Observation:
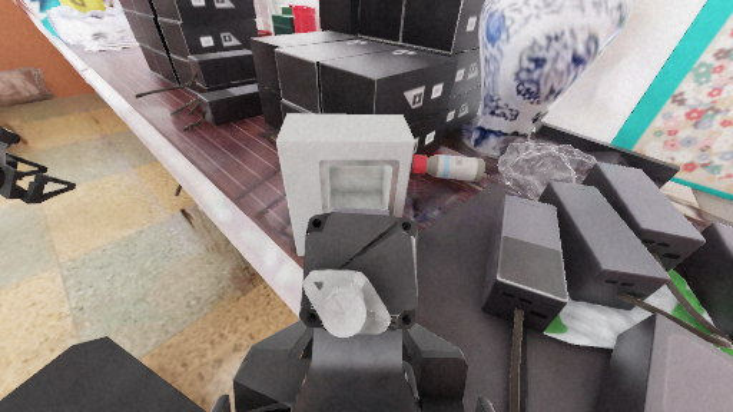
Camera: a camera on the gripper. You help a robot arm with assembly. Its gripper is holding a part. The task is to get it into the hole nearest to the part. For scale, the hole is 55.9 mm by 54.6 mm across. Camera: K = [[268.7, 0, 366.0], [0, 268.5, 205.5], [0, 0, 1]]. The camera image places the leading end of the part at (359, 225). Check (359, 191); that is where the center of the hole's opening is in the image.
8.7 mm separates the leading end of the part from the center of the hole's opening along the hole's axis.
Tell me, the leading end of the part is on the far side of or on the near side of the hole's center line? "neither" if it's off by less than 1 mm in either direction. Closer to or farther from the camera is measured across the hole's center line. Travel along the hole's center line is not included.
far side

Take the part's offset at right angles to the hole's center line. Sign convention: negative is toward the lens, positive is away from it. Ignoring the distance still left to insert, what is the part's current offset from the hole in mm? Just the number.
33.0

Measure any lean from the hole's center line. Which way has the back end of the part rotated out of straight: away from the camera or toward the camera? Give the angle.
Away from the camera, 5°

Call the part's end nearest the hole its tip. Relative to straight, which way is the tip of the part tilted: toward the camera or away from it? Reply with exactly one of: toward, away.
toward

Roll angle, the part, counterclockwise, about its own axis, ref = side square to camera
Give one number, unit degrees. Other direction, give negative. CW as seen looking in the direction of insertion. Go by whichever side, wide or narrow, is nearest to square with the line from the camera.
-1

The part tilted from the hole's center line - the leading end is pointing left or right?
right

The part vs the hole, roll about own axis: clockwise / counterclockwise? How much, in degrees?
0°
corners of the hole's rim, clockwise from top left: (325, 165), (393, 165), (387, 214), (328, 215)
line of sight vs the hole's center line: 37°
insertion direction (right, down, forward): [-0.07, -0.64, 0.76]
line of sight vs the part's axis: 49°
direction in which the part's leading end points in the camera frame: [0.00, -0.71, 0.71]
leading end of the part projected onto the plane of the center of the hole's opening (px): (358, 219)
